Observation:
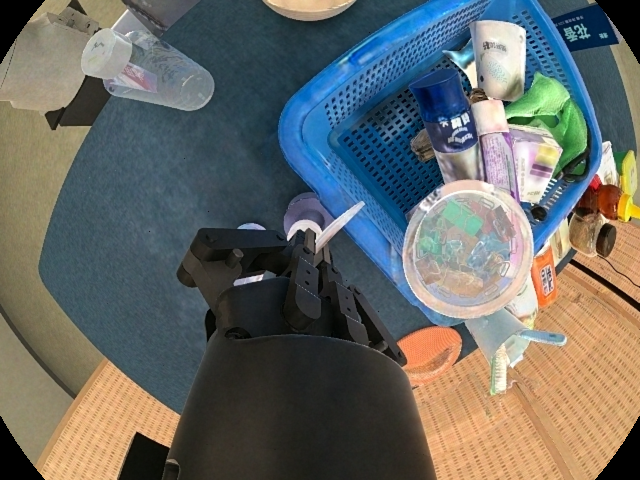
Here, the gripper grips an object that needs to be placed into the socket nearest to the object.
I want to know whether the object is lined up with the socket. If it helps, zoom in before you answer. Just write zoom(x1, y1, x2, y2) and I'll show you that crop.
zoom(260, 180, 360, 280)
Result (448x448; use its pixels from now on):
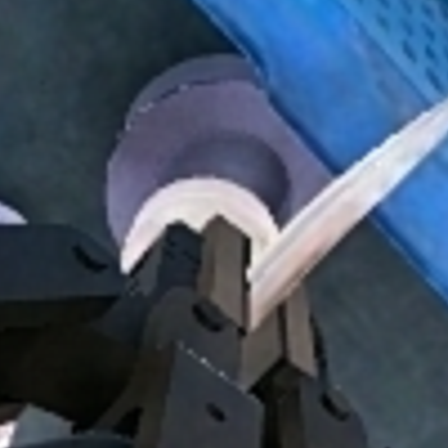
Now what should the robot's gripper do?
Tilt the object's back end 3.5° to the right and 4.3° nearer to the camera, pivoting on its leading end. Shift the object 3.5 mm to the right and 1.1 mm nearer to the camera. Then guide it straight in.
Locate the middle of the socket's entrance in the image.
[222, 197]
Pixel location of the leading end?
[205, 245]
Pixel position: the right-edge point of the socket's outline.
[293, 199]
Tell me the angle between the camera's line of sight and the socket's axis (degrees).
16.5°
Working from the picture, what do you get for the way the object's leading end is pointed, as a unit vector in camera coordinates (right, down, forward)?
[0.03, -0.41, 0.91]
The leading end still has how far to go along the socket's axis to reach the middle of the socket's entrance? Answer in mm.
Hard to tell from this far: about 12 to 39 mm. A closer look would settle it.
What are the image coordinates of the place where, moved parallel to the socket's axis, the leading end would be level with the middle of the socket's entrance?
[207, 201]
